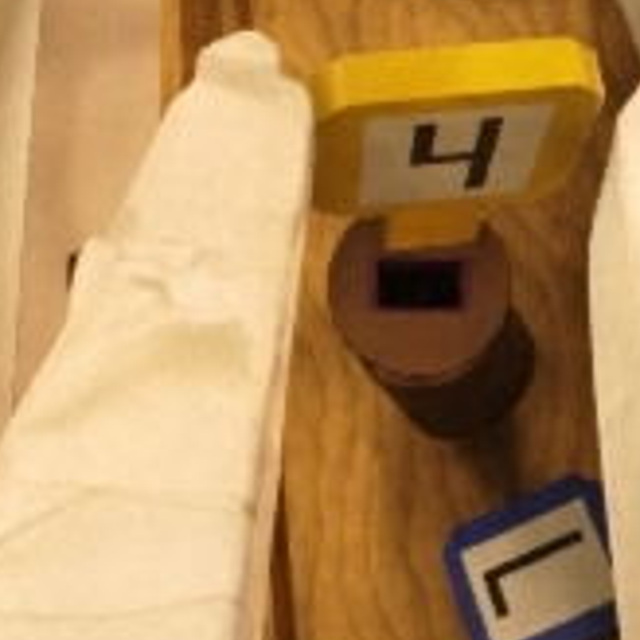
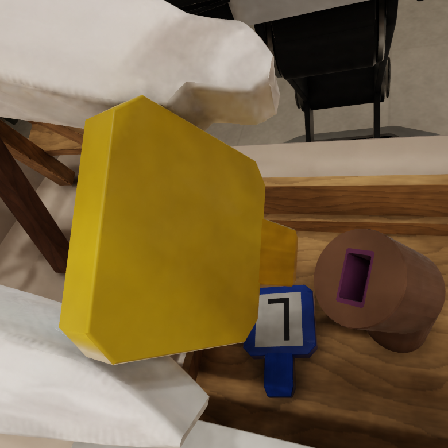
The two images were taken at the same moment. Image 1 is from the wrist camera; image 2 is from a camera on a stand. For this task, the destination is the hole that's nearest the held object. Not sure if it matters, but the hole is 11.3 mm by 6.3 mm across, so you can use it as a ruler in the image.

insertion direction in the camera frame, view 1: [0.04, 0.17, 0.98]

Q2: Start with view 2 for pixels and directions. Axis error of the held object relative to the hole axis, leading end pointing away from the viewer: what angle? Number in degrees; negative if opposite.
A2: 12.1
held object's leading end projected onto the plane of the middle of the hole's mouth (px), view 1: [423, 268]
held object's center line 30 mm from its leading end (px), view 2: [162, 233]

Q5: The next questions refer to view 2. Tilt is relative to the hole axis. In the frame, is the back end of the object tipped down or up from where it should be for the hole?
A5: down

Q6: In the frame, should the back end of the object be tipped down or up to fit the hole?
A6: up

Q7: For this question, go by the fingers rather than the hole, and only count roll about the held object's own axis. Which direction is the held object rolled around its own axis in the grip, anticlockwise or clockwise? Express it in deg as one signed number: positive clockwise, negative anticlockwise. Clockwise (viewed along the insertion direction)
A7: -9.6
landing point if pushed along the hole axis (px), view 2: [362, 280]
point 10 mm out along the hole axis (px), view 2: [331, 270]
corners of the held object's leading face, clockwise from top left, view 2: [281, 235], [300, 234], [298, 284], [279, 283]
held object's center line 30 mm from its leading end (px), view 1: [451, 115]

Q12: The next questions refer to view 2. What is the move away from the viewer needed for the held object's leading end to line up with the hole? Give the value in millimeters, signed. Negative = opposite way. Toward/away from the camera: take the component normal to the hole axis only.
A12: 2.1
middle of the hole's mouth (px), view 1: [419, 284]
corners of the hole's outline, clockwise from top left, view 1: [376, 258], [462, 261], [461, 309], [375, 306]
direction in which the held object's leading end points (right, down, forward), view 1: [-0.03, 0.37, 0.93]
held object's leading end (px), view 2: [289, 259]

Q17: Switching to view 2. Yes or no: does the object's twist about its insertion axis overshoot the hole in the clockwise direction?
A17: No
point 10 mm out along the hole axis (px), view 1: [419, 273]
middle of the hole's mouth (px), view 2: [354, 276]
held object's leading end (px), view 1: [425, 234]
